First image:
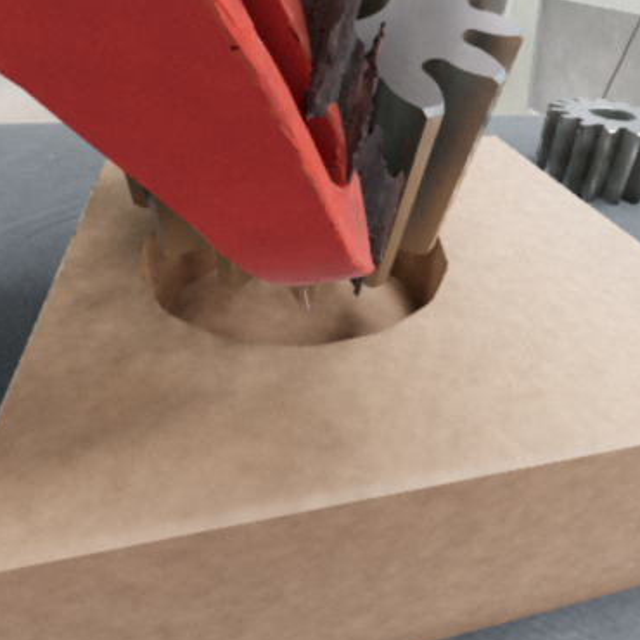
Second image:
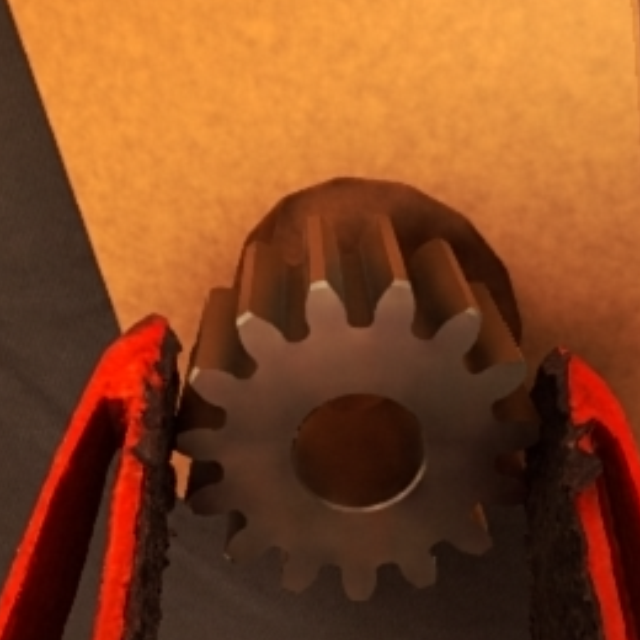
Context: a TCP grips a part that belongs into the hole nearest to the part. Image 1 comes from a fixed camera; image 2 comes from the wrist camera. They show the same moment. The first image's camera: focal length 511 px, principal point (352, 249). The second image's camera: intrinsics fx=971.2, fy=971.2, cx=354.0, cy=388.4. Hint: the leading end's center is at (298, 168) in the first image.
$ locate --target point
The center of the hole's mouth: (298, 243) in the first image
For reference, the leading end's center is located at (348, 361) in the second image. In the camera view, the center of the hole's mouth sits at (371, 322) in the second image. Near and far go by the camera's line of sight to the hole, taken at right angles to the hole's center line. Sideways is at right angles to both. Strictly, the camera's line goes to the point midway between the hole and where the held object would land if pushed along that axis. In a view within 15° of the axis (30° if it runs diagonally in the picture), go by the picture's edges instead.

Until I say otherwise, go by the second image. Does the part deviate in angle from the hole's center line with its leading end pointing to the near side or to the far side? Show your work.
Leading end at (348, 361)
20 mm back along its center line: (357, 432)
If it were straight, that would be at (298, 439)
The difference has a component of 30.8 px to the near side
At about 6.58 px/mm, that's 30.8 / 6.58 = 4.7 mm
Its back end leans asin(4.7 / 20) = 14° that way, so its leading end points to the far side
=> far side
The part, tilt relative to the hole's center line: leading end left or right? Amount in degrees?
16° left
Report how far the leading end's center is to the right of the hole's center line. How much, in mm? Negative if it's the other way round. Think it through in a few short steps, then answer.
Leading end at (348, 361), hole at (371, 322)
Gap along the axis ≈ 12.2 mm
Pushed straight in, it lands at (373, 323)
Its miss has a component of 1.9 px right
Scale that way ≈ 6.76 px/mm
Offset = 1.9 / 6.76 = 0.3 mm
=> 0.3
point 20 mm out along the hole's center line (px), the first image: (298, 111)
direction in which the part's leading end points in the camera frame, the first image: [-0.14, 0.60, 0.79]
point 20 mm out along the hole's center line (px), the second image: (328, 388)
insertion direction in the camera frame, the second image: [0.30, -0.49, 0.82]
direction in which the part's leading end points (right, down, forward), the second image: [-0.06, -0.44, 0.89]
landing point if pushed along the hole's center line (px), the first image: (297, 245)
